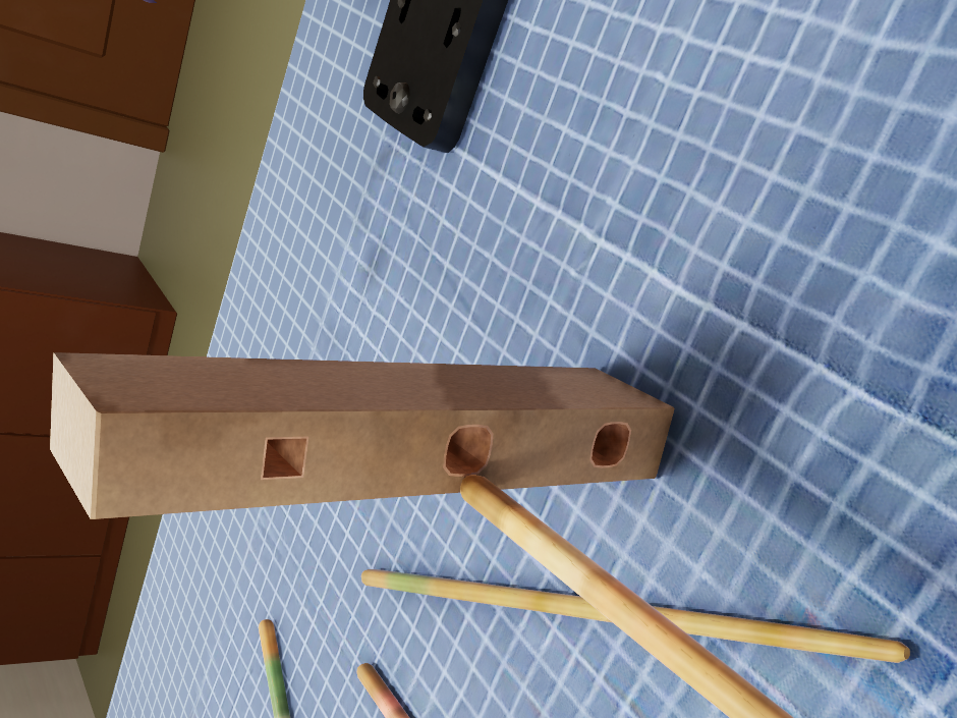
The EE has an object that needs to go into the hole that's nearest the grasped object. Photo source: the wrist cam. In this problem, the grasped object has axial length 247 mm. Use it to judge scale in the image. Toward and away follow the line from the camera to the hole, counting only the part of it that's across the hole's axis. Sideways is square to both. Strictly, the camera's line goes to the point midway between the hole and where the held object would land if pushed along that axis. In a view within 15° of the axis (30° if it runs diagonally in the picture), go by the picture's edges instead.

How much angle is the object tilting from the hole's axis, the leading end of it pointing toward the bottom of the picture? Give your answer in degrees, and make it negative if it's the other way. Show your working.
Leading end at (468, 484)
50 mm back along its center line: (585, 577)
If it were straight, that would be at (590, 575)
The difference has a component of 3.9 px toward the bottom of the picture
At about 4.61 px/mm, that's 3.9 / 4.61 = 0.8 mm
Its tail end leans asin(0.8 / 50) = 1° that way, so its leading end points toward the top of the picture
Final answer: -1

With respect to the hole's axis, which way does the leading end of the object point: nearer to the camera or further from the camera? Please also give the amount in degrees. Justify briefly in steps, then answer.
If it were straight, the object would be seen about 41° from end-on
It's seen about 41° from end-on
Its tail end leans 41 - 41 = 0°
Final answer: 0°

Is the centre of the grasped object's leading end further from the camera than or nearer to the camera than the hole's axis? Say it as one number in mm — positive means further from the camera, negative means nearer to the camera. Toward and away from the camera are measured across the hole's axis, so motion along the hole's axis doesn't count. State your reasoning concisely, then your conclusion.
Leading end at (468, 484), hole at (468, 450)
Gap along the axis ≈ 1.0 mm
Pushed straight in, it lands at (466, 482)
Its miss has a component of 17.2 px further from the camera
Scale that way ≈ 2.99 px/mm
Offset = 17.2 / 2.99 = 5.8 mm
Final answer: 5.8
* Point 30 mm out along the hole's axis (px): (537, 499)
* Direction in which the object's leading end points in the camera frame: [-0.57, -0.40, 0.72]
